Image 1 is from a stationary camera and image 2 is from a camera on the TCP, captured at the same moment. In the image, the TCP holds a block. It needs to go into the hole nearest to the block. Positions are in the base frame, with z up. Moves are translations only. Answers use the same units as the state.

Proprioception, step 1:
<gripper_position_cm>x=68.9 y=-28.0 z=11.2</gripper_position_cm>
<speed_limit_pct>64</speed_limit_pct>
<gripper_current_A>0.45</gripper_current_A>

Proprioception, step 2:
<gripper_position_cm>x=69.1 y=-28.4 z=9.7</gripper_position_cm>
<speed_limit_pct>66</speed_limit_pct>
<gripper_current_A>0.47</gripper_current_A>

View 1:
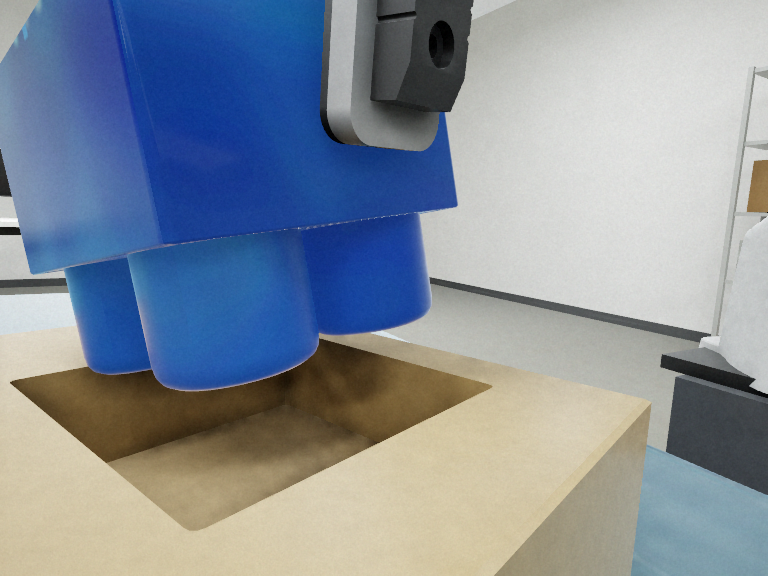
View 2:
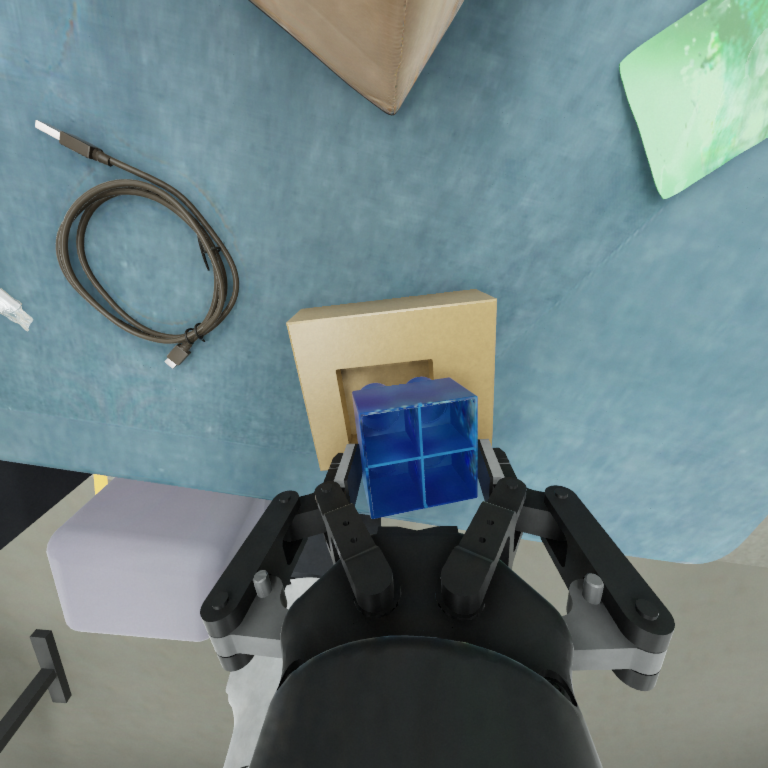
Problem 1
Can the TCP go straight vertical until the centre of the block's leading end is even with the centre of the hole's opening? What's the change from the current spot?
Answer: x=0.0 y=0.0 z=-0.7

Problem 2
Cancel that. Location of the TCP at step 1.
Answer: x=68.9 y=-28.0 z=11.2
